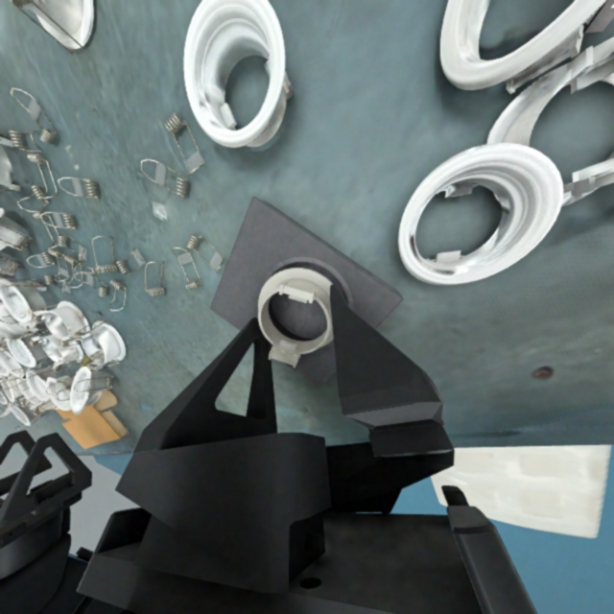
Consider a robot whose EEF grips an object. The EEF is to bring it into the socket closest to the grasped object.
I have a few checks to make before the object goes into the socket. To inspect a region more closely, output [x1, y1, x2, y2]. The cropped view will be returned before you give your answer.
[230, 210, 410, 390]
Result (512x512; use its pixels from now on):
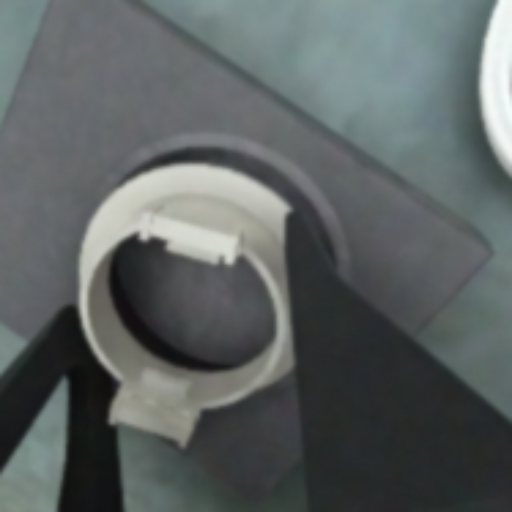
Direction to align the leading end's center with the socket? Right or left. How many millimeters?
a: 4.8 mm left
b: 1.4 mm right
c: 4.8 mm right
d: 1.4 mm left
b
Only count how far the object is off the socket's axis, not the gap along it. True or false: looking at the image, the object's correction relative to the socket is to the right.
True
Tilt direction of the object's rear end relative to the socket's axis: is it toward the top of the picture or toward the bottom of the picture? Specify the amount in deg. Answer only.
down, 2.7°
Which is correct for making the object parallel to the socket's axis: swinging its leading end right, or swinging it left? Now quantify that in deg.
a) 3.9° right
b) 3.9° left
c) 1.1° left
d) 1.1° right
a
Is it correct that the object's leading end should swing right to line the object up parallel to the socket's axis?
yes
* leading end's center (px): (198, 288)
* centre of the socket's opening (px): (207, 276)
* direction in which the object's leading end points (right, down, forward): [0.20, -0.36, 0.91]
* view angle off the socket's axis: 25.1°
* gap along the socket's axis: 2.9 mm
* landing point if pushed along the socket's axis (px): (202, 284)
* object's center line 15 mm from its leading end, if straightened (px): (178, 311)
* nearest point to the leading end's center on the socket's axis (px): (203, 280)
